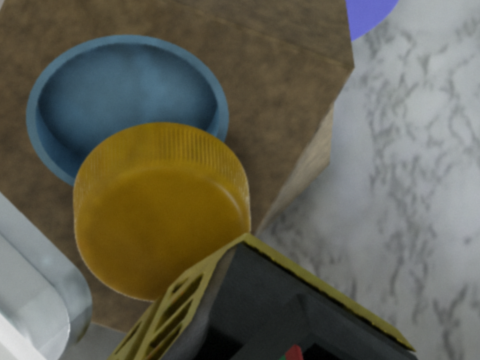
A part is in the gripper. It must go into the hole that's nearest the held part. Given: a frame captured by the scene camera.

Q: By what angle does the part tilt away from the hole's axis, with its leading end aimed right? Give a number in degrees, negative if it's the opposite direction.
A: -1
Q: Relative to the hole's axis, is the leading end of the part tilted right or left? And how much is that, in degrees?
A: left, 1 degree
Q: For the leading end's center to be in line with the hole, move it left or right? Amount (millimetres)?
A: left, 5.9 mm
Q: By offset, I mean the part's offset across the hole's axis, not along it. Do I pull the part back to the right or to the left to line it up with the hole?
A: left
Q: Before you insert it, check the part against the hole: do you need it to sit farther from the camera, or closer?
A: Closer
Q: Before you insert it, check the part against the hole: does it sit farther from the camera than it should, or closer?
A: Farther
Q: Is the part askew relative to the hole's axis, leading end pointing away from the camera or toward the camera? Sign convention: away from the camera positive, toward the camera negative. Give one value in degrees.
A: 3
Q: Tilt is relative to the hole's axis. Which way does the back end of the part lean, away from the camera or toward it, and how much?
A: Toward the camera, 3 degrees.
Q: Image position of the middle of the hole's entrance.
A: (127, 119)
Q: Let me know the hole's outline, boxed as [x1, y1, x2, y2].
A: [36, 43, 218, 191]
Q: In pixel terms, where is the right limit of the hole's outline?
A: (219, 119)
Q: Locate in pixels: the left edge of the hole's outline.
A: (35, 119)
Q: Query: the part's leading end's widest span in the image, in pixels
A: 176 px
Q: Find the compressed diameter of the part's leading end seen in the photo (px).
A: 144 px
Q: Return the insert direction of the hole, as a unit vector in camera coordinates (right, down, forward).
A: [0.01, -0.56, 0.83]
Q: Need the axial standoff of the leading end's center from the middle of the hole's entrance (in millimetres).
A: 16.8 mm
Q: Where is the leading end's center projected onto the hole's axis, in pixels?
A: (126, 176)
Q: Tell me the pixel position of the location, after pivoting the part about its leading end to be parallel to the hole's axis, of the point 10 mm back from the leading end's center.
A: (161, 231)
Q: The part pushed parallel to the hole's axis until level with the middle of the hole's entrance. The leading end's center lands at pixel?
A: (160, 137)
